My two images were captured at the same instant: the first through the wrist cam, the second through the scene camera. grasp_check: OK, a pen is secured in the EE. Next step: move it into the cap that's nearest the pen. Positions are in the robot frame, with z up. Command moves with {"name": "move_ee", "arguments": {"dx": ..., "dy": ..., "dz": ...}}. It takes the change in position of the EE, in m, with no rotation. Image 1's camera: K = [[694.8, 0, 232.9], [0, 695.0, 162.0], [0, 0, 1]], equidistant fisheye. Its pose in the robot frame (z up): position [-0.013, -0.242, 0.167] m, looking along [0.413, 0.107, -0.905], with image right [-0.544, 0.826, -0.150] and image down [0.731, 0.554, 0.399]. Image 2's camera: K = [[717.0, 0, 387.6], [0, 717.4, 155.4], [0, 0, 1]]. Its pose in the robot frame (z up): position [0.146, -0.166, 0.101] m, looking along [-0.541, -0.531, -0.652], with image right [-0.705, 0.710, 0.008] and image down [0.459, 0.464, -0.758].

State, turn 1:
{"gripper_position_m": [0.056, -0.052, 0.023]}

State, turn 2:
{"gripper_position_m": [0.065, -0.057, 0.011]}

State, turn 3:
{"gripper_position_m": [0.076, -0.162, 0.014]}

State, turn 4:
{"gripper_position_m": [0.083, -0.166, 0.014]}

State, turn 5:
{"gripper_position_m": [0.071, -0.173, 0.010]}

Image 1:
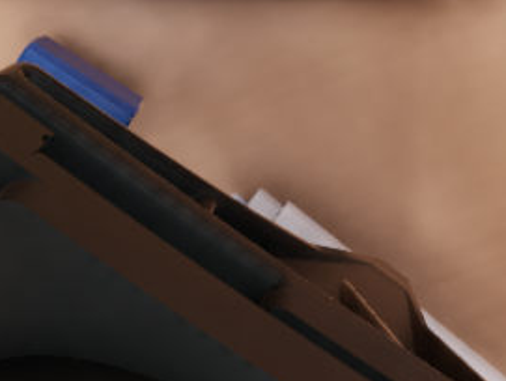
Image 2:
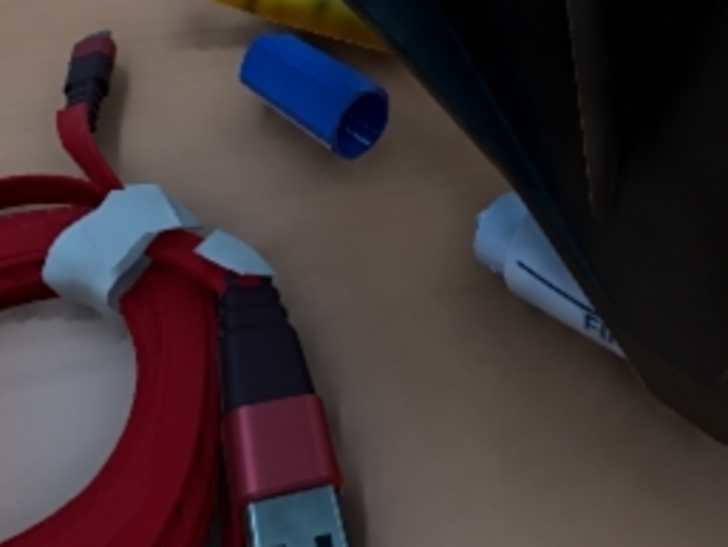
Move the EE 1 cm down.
{"name": "move_ee", "arguments": {"dx": 0.000, "dy": 0.000, "dz": -0.010}}
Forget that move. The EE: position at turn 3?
[0.076, -0.162, 0.014]
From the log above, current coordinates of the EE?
[0.071, -0.173, 0.010]
